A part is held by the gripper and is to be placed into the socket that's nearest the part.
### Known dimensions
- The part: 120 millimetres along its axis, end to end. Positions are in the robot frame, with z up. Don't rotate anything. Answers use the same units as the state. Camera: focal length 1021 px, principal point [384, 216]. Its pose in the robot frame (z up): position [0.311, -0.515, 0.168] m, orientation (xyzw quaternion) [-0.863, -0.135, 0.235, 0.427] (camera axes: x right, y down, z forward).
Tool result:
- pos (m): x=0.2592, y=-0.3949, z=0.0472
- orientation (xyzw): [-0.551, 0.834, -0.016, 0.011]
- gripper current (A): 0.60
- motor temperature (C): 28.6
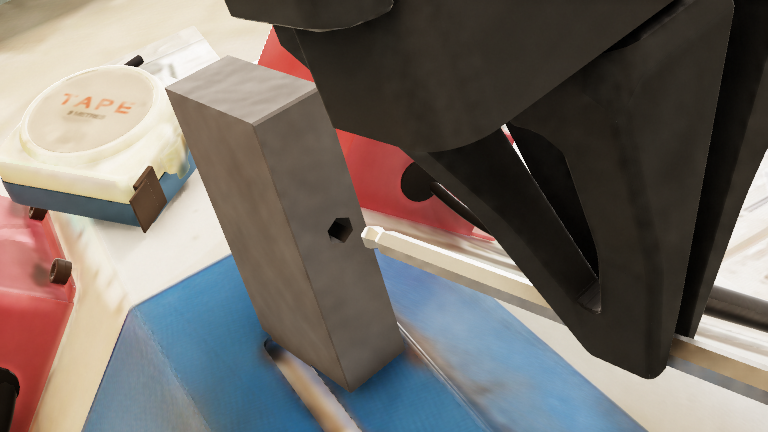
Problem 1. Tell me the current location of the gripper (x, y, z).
x=0.2592, y=-0.3949, z=0.0472
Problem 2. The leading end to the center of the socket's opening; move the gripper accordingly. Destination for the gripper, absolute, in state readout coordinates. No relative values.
x=0.2464, y=-0.3882, z=0.0426
